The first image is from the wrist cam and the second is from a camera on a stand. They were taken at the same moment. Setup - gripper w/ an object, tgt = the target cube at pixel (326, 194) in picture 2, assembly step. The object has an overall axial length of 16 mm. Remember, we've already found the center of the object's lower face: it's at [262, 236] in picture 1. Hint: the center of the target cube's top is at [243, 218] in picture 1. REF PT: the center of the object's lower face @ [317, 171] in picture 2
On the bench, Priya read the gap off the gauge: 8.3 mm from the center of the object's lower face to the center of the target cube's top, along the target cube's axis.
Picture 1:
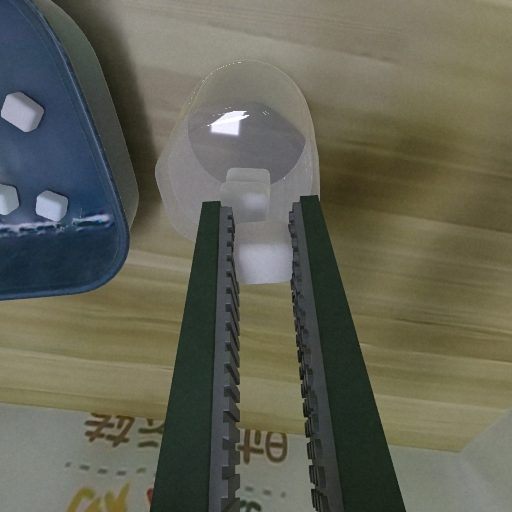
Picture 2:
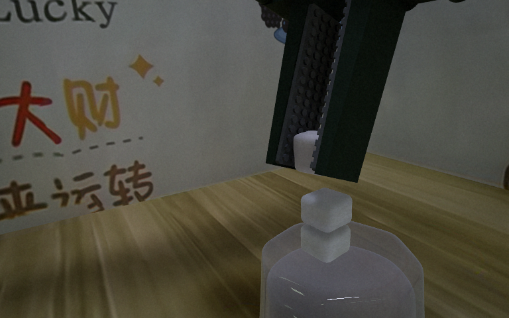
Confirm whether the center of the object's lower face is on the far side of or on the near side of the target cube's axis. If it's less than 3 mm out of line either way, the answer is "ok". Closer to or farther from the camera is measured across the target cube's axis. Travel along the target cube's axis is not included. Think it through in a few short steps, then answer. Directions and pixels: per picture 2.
Picture 2: leading end at [317, 171], target cube at [326, 194]
Picture 1: leading end at [262, 236], target cube at [243, 218]
Let g be the gap along the axis, d the offset away from picture 2's camera, and s the offset to the right in picture 2
s ≈ -3.5 mm
In picture 2 it looks 9.7 mm out along the axis: 0.92 g + 0.38 d = 9.7
In picture 1 it looks 6.3 mm across the axis (right is positive): 0.74 d - 0.68 s = 6.3
Solving: g = 8.4 mm, d = 5.3 mm
Answer: far side
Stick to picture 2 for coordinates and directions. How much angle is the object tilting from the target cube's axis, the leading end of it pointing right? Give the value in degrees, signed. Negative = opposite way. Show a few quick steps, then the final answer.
Leading end at [317, 171]
10 mm back along its center line: [316, 148]
If it were straight, that would be at [316, 148]
The difference has a component of 0.7 px left
At about 2.47 px/mm, that's 0.7 / 2.47 = 0.3 mm
Its rear end leans asin(0.3 / 10) = 2° that way, so its leading end points right
Answer: 2
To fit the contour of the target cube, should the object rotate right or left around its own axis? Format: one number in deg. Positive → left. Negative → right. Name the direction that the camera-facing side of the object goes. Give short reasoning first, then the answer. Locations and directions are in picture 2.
Across its leading end, its midline runs from [302, 168] to [332, 174]
Matched to the target cube, that would run from [304, 167] to [331, 175]
So it's rolled about 7° right
Answer: 7
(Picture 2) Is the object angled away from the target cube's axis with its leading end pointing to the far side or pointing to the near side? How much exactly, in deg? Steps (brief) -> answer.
If it were straight, the object would be seen about 71° from end-on
It's seen about 71° from end-on
Its rear end leans 71 - 71 = 0°
Answer: 0 deg
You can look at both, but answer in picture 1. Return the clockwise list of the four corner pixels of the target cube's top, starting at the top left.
[219, 195], [267, 198], [264, 239], [220, 237]
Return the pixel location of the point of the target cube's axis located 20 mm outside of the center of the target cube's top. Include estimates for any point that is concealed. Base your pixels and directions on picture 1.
[239, 253]
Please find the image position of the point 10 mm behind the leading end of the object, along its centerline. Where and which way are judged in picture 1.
[263, 255]
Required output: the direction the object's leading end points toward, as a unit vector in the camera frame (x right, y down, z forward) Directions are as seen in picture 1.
[-0.01, -0.56, 0.83]
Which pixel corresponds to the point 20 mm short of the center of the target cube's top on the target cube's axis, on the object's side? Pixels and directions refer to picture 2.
[325, 147]
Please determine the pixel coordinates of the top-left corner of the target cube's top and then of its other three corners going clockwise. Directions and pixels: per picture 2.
[299, 194], [325, 185], [352, 194], [327, 205]
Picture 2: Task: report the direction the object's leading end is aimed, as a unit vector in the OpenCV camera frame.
[0.09, 0.96, 0.27]
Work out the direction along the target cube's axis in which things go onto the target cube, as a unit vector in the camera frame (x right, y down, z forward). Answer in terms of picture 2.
[0.07, 0.96, 0.28]
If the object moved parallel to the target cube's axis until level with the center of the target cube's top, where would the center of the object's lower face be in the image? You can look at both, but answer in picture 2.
[317, 189]
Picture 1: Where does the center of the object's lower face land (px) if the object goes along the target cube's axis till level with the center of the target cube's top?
[262, 223]
